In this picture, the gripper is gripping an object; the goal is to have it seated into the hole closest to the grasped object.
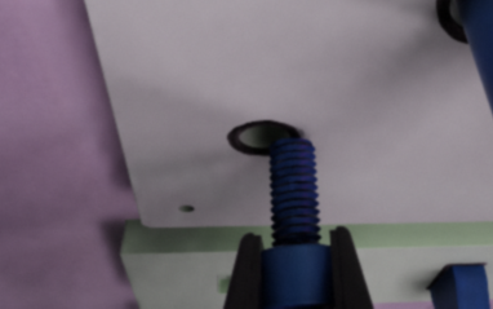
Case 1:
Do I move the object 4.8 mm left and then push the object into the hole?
No. Tilt the object's rear end 9.4 deg closer to the camera, pivoting on its leading end. Then make that move, and slide it straight in.
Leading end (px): (291, 145)
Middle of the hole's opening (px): (264, 139)
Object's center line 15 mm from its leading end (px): (296, 238)
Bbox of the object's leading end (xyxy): [268, 137, 315, 153]
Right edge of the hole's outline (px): (290, 137)
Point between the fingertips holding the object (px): (301, 249)
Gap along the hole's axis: 1.8 mm
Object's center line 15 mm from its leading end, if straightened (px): (296, 233)
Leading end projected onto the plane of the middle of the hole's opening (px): (291, 136)
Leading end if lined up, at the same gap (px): (264, 148)
